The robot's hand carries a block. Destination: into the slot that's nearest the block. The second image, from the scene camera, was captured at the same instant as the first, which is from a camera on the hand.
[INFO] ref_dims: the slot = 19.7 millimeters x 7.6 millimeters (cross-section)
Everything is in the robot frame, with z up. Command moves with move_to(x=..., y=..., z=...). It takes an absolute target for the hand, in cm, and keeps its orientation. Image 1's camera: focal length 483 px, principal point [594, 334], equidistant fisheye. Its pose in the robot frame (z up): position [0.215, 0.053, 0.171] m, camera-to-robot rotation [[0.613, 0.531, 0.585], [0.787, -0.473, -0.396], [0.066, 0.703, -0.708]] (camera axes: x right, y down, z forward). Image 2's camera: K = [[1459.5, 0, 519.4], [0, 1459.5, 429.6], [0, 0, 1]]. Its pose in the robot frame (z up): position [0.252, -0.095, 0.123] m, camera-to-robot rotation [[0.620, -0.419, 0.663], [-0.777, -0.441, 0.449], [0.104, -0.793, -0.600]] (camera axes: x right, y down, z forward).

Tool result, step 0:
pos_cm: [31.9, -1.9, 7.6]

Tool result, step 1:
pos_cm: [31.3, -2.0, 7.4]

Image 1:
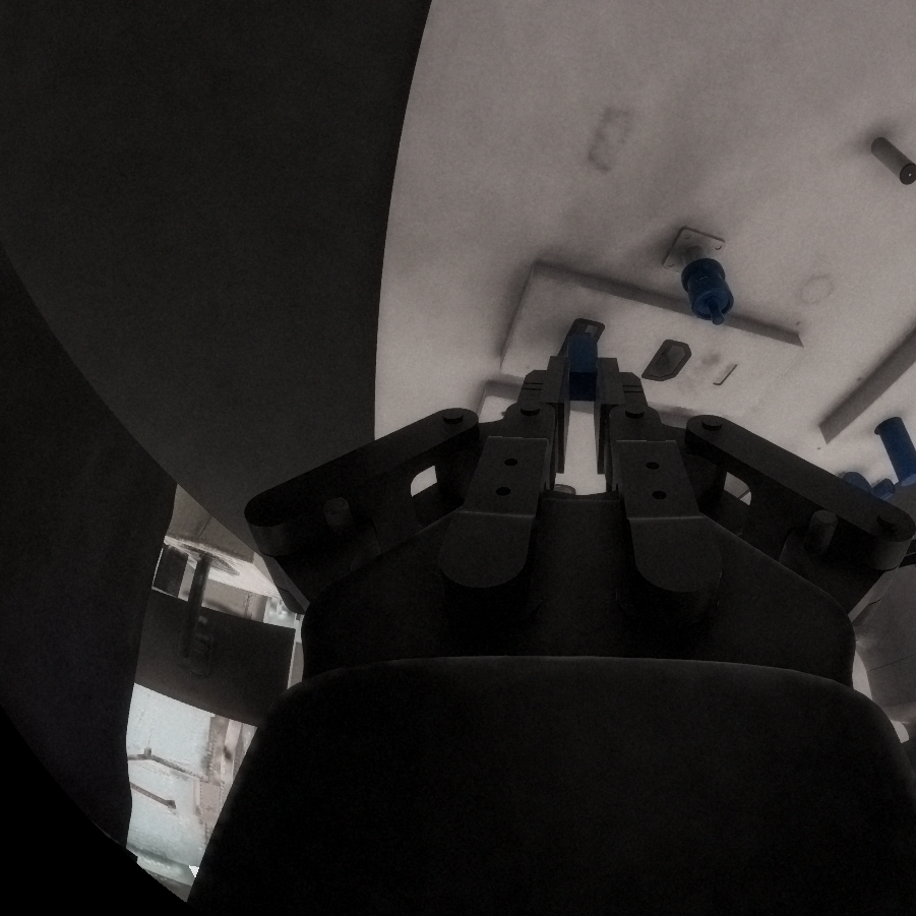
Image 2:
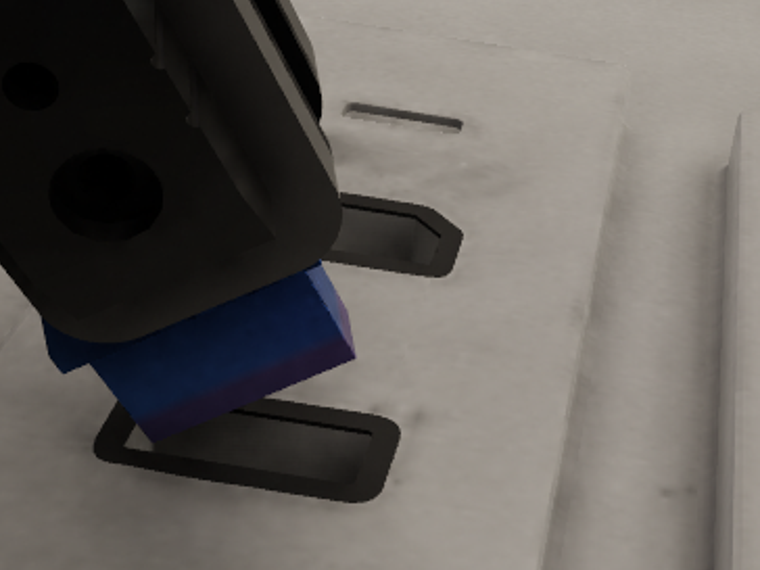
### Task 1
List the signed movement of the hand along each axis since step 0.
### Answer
[-0.6, -0.1, -0.2]

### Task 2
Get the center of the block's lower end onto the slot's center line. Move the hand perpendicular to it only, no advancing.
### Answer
move_to(x=31.3, y=-2.0, z=7.4)
